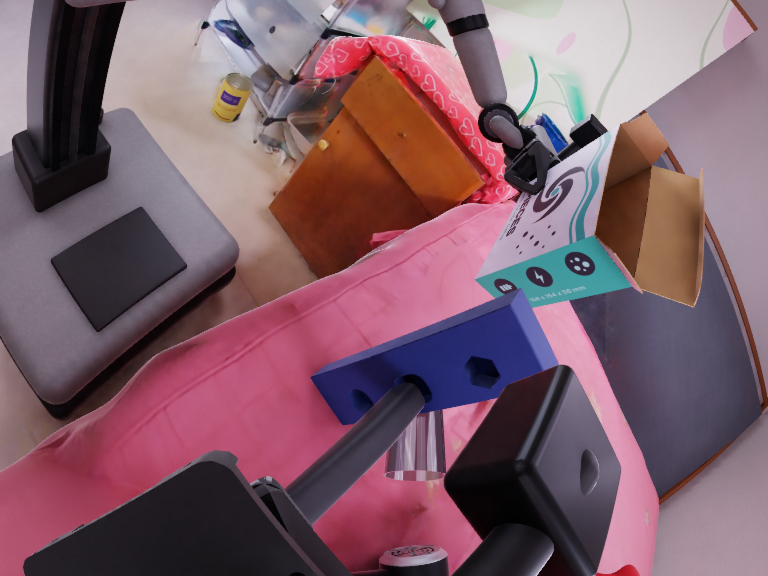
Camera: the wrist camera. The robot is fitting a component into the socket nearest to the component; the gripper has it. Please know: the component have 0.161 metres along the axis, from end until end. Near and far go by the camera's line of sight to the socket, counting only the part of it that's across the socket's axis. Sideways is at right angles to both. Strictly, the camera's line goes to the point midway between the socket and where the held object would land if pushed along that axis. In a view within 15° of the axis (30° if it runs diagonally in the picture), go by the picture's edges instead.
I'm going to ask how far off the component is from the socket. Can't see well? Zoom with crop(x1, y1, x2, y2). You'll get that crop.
crop(280, 350, 440, 510)
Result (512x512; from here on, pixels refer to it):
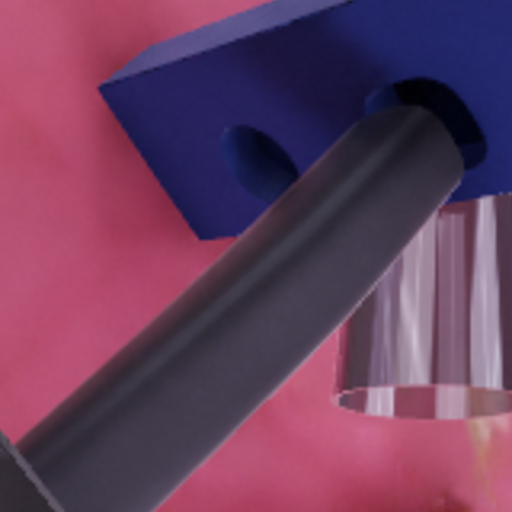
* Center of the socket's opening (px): (424, 129)
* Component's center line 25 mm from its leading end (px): (348, 217)
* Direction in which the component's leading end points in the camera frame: [0.49, -0.28, 0.83]
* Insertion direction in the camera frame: [0.55, -0.38, 0.74]
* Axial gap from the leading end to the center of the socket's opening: 3.6 mm
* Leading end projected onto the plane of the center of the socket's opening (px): (416, 141)
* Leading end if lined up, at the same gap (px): (415, 139)
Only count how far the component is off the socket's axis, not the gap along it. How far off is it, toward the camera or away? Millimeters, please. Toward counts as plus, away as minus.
-4.6 mm
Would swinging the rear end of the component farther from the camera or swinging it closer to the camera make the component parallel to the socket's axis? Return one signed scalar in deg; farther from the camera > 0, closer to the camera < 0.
+8.1
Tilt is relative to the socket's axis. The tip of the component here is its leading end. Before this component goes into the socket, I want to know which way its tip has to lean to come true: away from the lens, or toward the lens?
Toward the lens
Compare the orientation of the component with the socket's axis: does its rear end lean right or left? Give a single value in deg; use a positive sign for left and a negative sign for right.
0.0
